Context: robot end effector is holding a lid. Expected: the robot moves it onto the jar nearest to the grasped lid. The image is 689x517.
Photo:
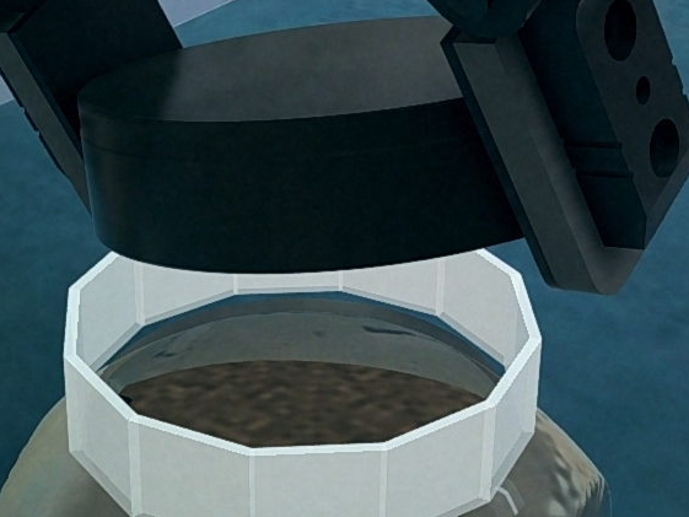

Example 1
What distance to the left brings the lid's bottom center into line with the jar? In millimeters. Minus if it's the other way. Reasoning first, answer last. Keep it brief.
Bottom at [358, 196], jar at [301, 313]
Gap along the axis ≈ 11.3 mm
Pushed straight on, it lands at [356, 275]
Its miss has a component of 54.2 px to the right
Scale that way ≈ 8.06 px/mm
Offset = 54.2 / 8.06 = 6.7 mm
Answer: 6.7

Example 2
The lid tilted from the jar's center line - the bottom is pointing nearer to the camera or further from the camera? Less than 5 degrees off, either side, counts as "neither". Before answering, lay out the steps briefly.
If it were straight, the lid would be seen about 61° from end-on
It's seen about 76° from end-on
Its rear end leans 76 - 61 = 15° further from the camera, so its bottom points nearer to the camera
Answer: Nearer

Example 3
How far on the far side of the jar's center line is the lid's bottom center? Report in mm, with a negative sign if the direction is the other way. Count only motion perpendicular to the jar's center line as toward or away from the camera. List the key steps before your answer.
Bottom at [358, 196], jar at [301, 313]
Gap along the axis ≈ 11.3 mm
Pushed straight on, it lands at [356, 275]
Its miss has a component of 38.8 px further from the camera
Scale that way ≈ 4.25 px/mm
Offset = 38.8 / 4.25 = 9.1 mm
Answer: 9.1

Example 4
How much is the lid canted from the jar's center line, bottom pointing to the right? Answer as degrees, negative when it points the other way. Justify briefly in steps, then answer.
Bottom at [358, 196]
10 mm back along its center line: [350, 117]
If it were straight, that would be at [360, 124]
The difference has a component of 10.0 px to the left
At about 8.21 px/mm, that's 10.0 / 8.21 = 1.2 mm
Its rear end leans asin(1.2 / 10) = 7° that way, so its bottom points to the right
Answer: 7
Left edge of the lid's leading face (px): [96, 223]
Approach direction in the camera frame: [-0.03, 0.88, 0.47]
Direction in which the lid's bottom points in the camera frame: [0.10, 0.97, 0.23]
